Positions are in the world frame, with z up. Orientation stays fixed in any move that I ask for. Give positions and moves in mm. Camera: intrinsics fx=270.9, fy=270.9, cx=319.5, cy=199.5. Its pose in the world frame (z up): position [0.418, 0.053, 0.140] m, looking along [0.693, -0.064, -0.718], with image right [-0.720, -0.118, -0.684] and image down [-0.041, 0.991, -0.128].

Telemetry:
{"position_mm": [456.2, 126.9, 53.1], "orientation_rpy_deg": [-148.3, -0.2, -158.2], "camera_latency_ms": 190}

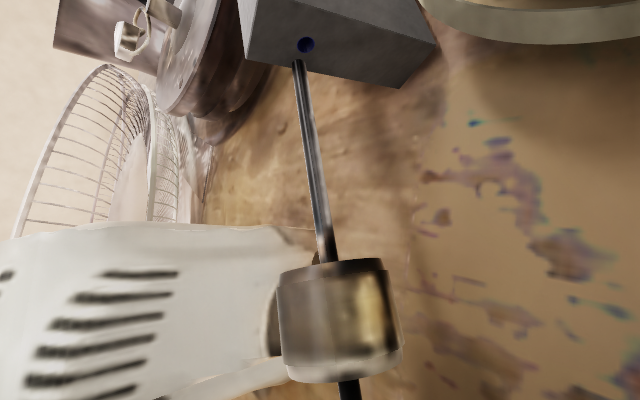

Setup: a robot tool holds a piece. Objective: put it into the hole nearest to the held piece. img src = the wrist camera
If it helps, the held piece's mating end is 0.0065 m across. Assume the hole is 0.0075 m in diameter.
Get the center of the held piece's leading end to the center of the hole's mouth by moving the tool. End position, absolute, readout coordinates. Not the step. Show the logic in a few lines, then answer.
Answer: Now at [456.2, 126.9, 53.1]
Move by [-3.5, -7.6, -0.1]
x: 456.2 - 3.5 = 452.7
y: 126.9 - 7.6 = 119.3
z: 53.1 - 0.1 = 53.0
Answer: [452.7, 119.3, 53.0]
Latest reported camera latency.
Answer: 190 ms
